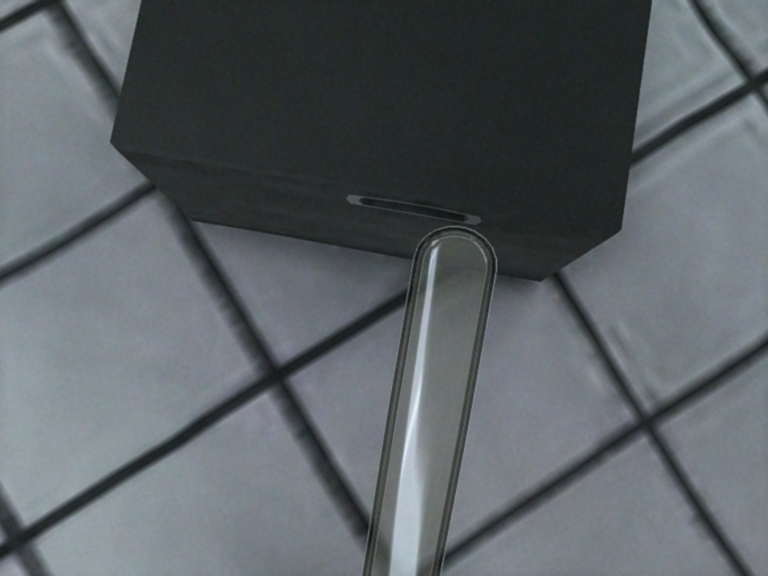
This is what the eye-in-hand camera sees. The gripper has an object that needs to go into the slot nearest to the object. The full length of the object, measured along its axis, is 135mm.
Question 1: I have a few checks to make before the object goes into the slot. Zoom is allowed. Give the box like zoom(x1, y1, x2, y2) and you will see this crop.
zoom(190, 90, 640, 540)
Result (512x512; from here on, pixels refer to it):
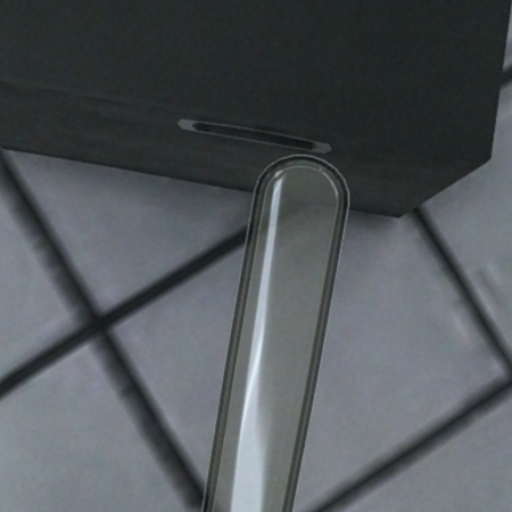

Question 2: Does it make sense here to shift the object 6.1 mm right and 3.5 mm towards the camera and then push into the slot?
No. That move goes the wrong way. Tilt the object's rear end 11° towards the camera, pivoting on its leading end. Move the object 6.1 mm left and 3.5 mm towards the camera. Then guide it straight in.

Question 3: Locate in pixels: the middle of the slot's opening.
(254, 135)

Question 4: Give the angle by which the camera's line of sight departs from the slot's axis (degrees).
77°

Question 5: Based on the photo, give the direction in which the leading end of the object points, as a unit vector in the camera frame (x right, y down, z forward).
[0.16, -0.98, -0.06]

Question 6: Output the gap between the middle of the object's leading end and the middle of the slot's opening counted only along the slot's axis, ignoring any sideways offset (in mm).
0.4 mm

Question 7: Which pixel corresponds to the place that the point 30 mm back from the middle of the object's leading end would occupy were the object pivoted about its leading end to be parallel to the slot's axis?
(264, 431)

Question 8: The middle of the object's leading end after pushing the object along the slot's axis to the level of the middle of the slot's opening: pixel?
(309, 152)
